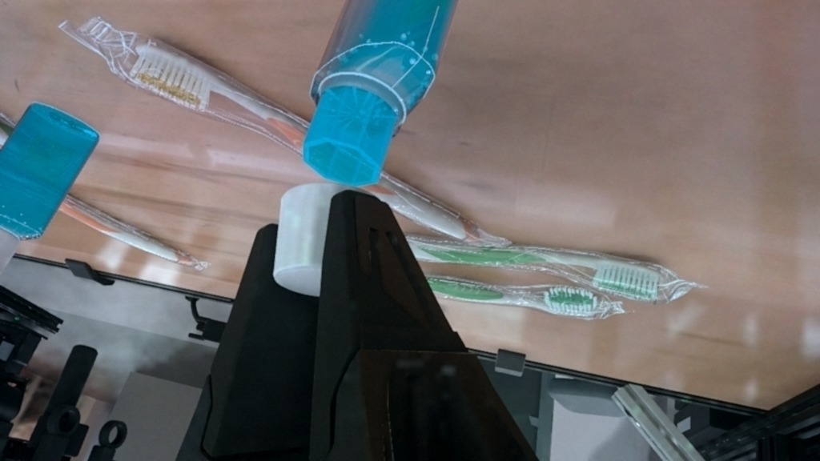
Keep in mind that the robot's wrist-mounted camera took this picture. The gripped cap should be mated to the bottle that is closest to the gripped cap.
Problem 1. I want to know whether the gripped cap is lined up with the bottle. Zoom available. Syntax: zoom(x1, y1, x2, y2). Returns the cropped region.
zoom(240, 100, 430, 290)
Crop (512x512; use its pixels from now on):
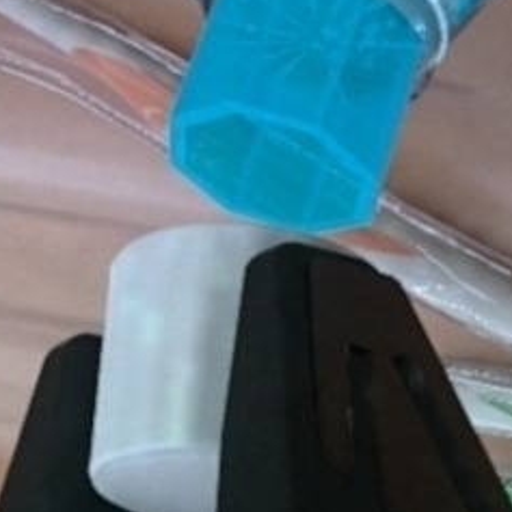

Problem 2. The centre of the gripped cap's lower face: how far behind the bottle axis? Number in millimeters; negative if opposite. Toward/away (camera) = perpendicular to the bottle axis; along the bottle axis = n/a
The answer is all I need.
9

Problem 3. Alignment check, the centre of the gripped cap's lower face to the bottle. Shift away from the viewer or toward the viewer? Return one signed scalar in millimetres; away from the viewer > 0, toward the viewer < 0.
-9

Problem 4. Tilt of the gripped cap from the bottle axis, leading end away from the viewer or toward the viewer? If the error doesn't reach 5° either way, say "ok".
ok

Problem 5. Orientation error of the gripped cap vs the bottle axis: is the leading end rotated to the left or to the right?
left
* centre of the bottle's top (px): (270, 171)
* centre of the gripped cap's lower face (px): (252, 284)
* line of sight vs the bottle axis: 60°
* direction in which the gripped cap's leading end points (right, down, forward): [0.04, -0.92, 0.38]
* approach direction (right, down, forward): [0.24, -0.86, 0.44]
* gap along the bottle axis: 5 mm
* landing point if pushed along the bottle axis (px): (271, 232)
